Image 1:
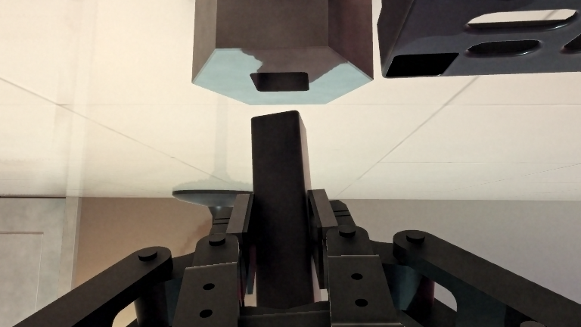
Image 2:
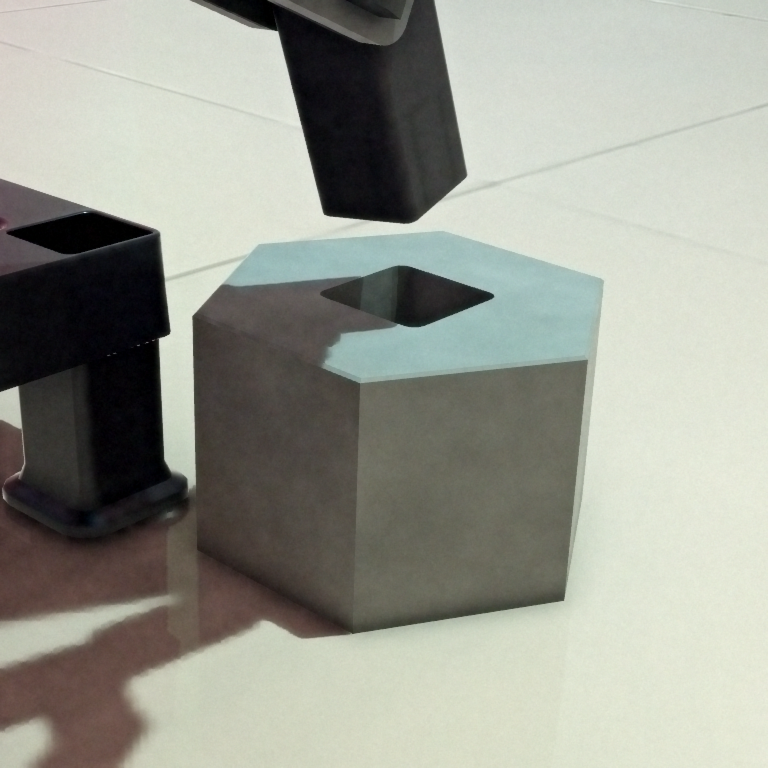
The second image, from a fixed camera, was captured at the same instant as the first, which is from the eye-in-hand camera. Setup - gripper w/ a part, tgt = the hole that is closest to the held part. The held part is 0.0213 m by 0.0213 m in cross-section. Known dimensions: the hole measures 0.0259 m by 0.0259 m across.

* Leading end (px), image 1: [279, 124]
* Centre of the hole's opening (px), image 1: [280, 82]
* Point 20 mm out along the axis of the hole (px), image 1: [280, 124]
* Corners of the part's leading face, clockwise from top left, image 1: [249, 117], [297, 108], [307, 131], [263, 138]
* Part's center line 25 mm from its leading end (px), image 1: [282, 176]
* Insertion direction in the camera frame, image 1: [0.01, -0.99, 0.14]
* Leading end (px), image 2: [395, 195]
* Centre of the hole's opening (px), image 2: [407, 294]
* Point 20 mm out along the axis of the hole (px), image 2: [411, 196]
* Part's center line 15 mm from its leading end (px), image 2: [379, 121]
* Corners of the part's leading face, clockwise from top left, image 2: [318, 216], [380, 167], [472, 174], [412, 225]
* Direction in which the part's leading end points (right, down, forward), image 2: [0.20, 0.84, 0.51]
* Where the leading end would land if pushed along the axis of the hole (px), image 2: [391, 300]
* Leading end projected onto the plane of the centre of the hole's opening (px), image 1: [280, 79]
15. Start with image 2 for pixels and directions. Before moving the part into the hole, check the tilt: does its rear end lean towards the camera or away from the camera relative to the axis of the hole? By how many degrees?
8° towards
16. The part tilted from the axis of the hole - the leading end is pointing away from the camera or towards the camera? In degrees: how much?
8° away
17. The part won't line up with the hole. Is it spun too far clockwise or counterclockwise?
It's spun 8° too far counterclockwise.
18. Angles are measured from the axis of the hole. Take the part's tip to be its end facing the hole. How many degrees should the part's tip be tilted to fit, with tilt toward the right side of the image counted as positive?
-13°
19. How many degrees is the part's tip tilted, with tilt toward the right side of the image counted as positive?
13°
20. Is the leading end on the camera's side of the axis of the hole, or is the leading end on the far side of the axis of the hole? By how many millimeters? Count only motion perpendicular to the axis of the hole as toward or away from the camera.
3.5 mm to the camera's side
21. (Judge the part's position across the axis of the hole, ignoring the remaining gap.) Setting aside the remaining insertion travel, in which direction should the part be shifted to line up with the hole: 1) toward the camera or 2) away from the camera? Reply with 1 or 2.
2
